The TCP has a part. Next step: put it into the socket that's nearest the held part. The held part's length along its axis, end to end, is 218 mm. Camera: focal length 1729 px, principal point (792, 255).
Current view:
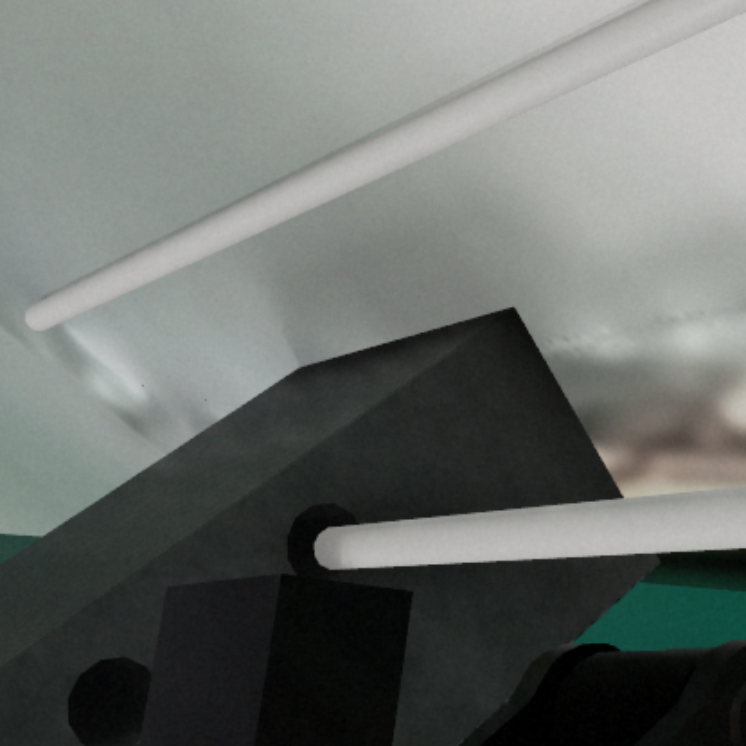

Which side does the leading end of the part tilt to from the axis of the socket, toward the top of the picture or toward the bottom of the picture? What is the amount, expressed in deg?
1° up

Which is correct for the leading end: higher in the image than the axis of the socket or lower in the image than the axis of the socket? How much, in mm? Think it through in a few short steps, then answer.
Leading end at (331, 548), socket at (325, 545)
Gap along the axis ≈ 1.6 mm
Pushed straight in, it lands at (324, 549)
Its miss has a component of 3.7 px toward the bottom of the picture
Scale that way ≈ 9.15 px/mm
Offset = 3.7 / 9.15 = 0.4 mm
Final answer: 0.4 mm lower

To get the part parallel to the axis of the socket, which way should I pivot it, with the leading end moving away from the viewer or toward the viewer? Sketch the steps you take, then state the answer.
Leading end at (331, 548)
50 mm back along its center line: (562, 530)
If it were straight, that would be at (595, 518)
The difference has a component of 33.4 px toward the viewer
At about 9.45 px/mm, that's 33.4 / 9.45 = 3.5 mm
Its back end leans asin(3.5 / 50) = 4° that way, so its leading end points away from the viewer
Final answer: Toward

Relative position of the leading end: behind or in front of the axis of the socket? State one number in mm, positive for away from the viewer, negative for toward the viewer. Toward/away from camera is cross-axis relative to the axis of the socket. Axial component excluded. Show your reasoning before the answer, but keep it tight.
Leading end at (331, 548), socket at (325, 545)
Gap along the axis ≈ 1.6 mm
Pushed straight in, it lands at (324, 549)
Its miss has a component of 1.3 px toward the viewer
Scale that way ≈ 8.42 px/mm
Offset = 1.3 / 8.42 = 0.2 mm
Final answer: -0.2
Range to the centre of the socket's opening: 20.0 cm
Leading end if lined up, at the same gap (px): (332, 544)
